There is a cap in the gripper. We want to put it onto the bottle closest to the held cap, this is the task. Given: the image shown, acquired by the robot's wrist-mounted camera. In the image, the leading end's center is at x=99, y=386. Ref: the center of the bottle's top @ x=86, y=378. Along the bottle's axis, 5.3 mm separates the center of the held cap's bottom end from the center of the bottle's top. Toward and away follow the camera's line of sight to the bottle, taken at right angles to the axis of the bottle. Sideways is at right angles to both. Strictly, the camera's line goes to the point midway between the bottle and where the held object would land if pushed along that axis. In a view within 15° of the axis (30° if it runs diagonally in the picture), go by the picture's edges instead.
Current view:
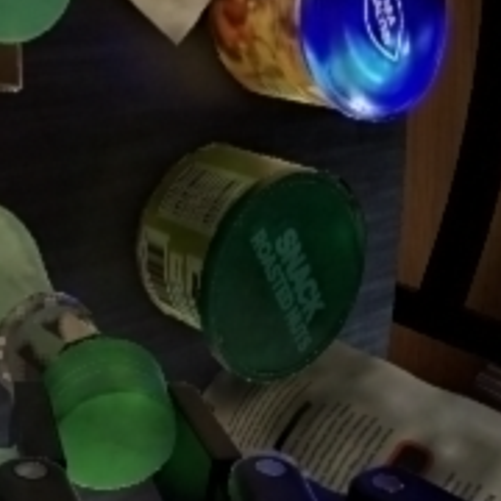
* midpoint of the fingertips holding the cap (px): x=99, y=423
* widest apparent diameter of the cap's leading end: 123 px
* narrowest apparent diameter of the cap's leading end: 98 px
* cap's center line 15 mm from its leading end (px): x=111, y=432
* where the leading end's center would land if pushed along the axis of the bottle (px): x=86, y=376
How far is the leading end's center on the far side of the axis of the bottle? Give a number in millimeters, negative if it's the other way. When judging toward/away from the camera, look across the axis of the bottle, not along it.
-0.2
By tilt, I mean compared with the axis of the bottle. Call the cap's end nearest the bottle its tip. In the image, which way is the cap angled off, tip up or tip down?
Tip up
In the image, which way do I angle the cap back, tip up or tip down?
Tip down
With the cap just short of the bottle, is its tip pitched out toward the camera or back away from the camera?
Back away from the camera
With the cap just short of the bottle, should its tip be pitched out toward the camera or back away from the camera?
Out toward the camera
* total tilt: 24°
